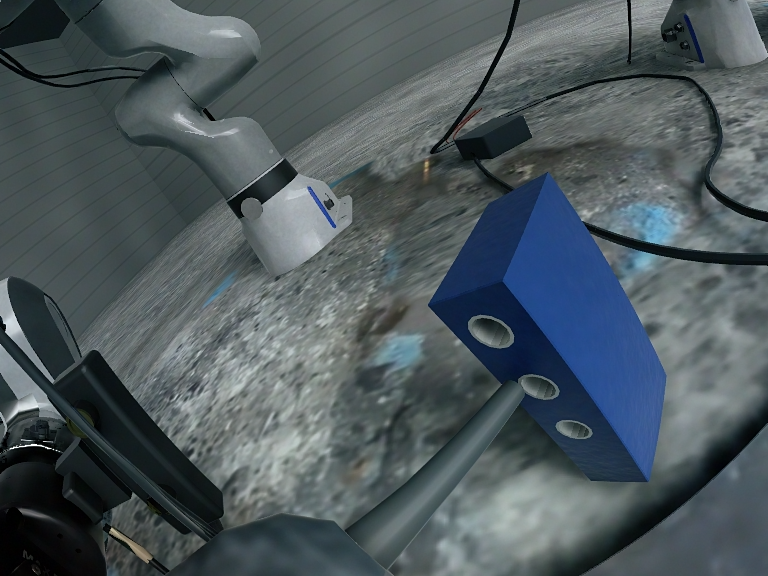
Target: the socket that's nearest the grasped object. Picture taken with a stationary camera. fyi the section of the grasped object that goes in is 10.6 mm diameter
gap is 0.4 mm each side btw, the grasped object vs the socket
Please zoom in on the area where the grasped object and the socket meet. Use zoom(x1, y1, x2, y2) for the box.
zoom(410, 330, 580, 500)
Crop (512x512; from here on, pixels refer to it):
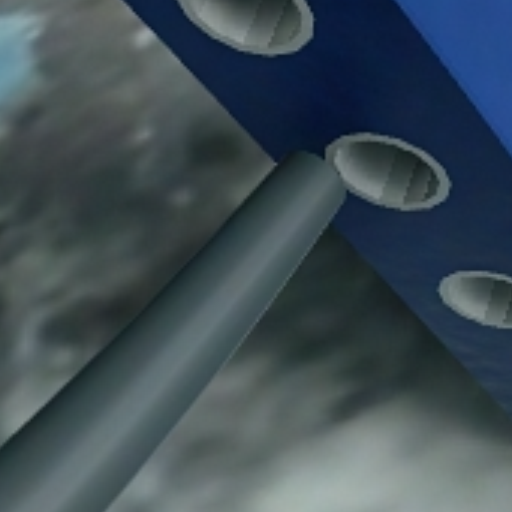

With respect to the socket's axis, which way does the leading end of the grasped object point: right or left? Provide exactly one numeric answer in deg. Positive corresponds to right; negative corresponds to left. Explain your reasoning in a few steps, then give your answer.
Leading end at (314, 177)
30 mm back along its center line: (124, 403)
If it were straight, that would be at (194, 449)
The difference has a component of 81.8 px left
At about 11.11 px/mm, that's 81.8 / 11.11 = 7.4 mm
Its tail end leans asin(7.4 / 30) = 14° that way, so its leading end points right
=> +14

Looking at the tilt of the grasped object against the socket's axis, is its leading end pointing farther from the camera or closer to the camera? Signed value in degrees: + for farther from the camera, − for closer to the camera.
+3

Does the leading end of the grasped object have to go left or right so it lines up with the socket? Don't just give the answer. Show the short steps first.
Leading end at (314, 177), socket at (386, 173)
Gap along the axis ≈ 3.6 mm
Pushed straight in, it lands at (325, 148)
Its miss has a component of 65.6 px left
Scale that way ≈ 9.69 px/mm
Offset = 65.6 / 9.69 = 6.8 mm
=> right

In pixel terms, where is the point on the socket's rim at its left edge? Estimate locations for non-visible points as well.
(335, 154)

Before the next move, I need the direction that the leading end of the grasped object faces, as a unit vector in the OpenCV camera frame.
[0.70, -0.55, 0.46]

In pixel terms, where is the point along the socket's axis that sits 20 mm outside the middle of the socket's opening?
(319, 348)

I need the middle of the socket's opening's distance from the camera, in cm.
12.1 cm

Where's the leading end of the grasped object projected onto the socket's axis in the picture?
(376, 202)
